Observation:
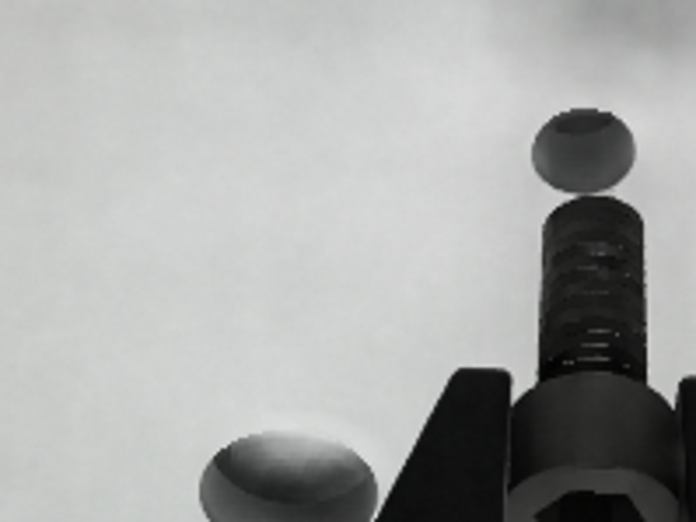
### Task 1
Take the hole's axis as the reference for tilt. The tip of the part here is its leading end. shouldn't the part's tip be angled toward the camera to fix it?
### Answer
no
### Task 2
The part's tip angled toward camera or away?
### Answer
toward
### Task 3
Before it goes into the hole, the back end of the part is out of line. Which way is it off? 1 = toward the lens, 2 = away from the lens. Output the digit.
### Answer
2
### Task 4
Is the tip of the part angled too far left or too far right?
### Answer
Too far right
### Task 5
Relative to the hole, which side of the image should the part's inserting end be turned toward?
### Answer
Left
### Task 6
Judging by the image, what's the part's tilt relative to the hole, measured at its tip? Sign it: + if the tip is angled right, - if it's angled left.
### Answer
4°
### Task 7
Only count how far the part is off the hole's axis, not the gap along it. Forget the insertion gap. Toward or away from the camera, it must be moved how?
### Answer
Away from the camera
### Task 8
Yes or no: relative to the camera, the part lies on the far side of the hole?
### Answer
No
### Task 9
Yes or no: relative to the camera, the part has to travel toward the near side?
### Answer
No
